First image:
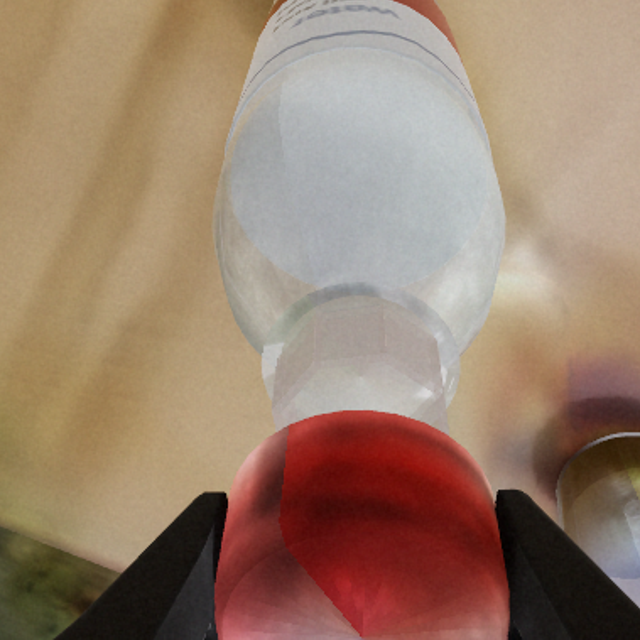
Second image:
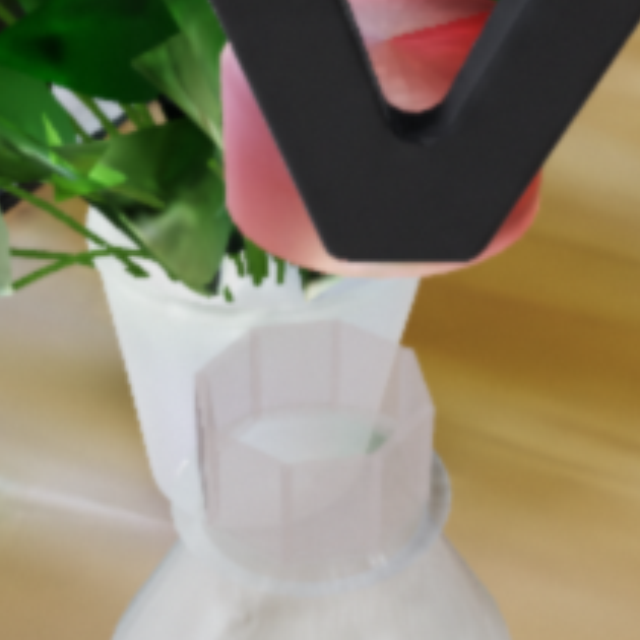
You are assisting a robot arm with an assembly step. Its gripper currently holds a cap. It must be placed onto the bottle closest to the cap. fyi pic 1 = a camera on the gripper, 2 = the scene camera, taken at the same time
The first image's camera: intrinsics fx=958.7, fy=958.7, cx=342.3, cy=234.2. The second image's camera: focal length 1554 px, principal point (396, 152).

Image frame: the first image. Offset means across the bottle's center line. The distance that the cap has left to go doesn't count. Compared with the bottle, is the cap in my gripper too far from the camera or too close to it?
It's too close to the camera.

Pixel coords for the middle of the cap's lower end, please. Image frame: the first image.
(361, 518)

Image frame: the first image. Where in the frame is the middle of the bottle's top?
(361, 428)

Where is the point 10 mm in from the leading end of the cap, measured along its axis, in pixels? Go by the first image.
(362, 583)

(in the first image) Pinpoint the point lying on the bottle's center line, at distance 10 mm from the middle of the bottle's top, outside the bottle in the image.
(362, 474)

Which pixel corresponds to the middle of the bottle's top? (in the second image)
(312, 389)

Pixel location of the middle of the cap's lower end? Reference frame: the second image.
(383, 189)

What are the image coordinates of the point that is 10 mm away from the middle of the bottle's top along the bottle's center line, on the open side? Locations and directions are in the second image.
(313, 317)

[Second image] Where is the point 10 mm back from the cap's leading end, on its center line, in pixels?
(385, 104)

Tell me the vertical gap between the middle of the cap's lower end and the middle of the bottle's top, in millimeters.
26.0

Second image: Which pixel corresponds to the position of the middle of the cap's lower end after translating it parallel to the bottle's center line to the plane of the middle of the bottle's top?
(376, 386)

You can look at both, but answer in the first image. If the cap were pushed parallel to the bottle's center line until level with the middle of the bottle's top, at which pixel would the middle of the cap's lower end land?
(359, 388)

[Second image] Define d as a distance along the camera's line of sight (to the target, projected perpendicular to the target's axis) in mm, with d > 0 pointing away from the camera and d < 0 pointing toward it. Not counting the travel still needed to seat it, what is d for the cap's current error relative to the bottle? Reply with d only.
0.7

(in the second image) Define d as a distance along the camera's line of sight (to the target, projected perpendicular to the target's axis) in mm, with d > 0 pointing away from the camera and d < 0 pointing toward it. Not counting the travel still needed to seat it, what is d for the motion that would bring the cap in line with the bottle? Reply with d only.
-0.7
